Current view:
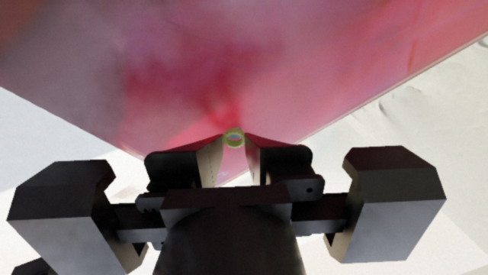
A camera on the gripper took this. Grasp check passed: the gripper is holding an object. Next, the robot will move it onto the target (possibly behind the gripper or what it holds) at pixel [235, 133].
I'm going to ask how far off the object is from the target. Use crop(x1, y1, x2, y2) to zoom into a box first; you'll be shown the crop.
crop(180, 100, 280, 200)
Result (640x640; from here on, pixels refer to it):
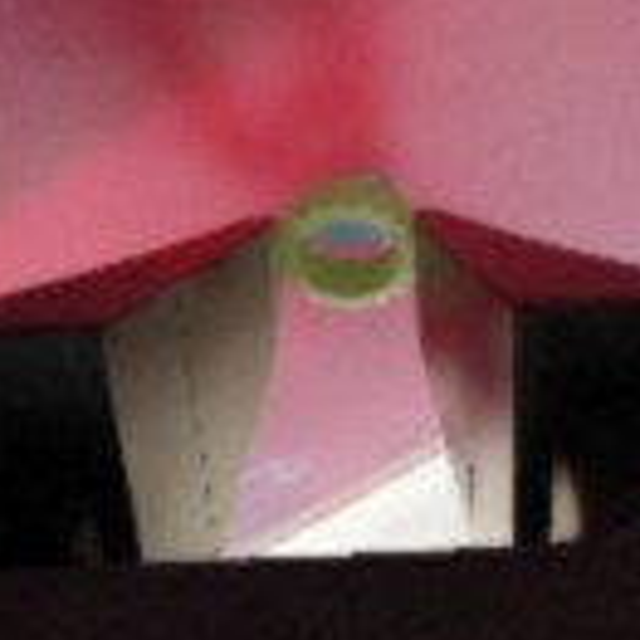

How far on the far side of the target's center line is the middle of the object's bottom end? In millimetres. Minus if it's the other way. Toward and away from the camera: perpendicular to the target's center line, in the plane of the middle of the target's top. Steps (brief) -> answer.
Leading end at [349, 228], target at [354, 216]
Gap along the axis ≈ 4.0 mm
Pushed straight on, it lands at [343, 210]
Its miss has a component of 9.4 px towards the camera
Scale that way ≈ 4.75 px/mm
Offset = 9.4 / 4.75 = 2.0 mm
Final answer: -2.0

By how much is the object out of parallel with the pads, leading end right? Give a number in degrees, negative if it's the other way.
1

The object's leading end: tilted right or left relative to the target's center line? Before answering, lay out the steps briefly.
Leading end at [349, 228]
10 mm back along its center line: [347, 275]
If it were straight, that would be at [365, 275]
The difference has a component of 16.1 px left
At about 7.04 px/mm, that's 16.1 / 7.04 = 2.3 mm
Its back end leans asin(2.3 / 10) = 13° that way, so its leading end points right
Final answer: right
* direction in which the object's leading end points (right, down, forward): [-0.02, -0.67, 0.75]
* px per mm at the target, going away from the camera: 4.7
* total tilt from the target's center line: 14°
